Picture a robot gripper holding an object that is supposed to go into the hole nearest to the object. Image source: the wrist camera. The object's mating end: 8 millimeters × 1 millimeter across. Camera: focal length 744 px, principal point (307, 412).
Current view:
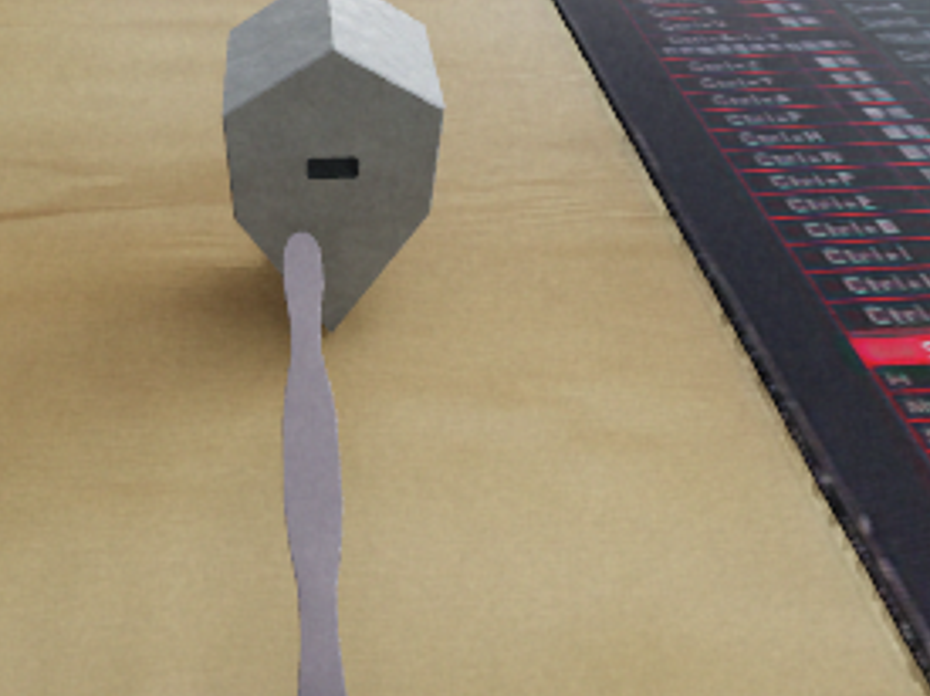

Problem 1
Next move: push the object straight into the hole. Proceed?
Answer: Not yet. Shift the object 8 mm to the right and 4 mm away from the viewer. Then push it straight in.
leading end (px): (300, 233)
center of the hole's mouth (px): (332, 168)
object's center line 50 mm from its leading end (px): (309, 423)
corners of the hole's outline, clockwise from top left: (305, 158), (360, 156), (359, 178), (306, 179)
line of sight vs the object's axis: 39 degrees
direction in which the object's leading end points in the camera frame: [-0.04, -0.80, 0.60]
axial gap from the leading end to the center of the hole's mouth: 29 mm
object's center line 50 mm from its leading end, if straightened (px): (306, 421)
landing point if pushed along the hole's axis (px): (298, 154)
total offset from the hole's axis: 9 mm
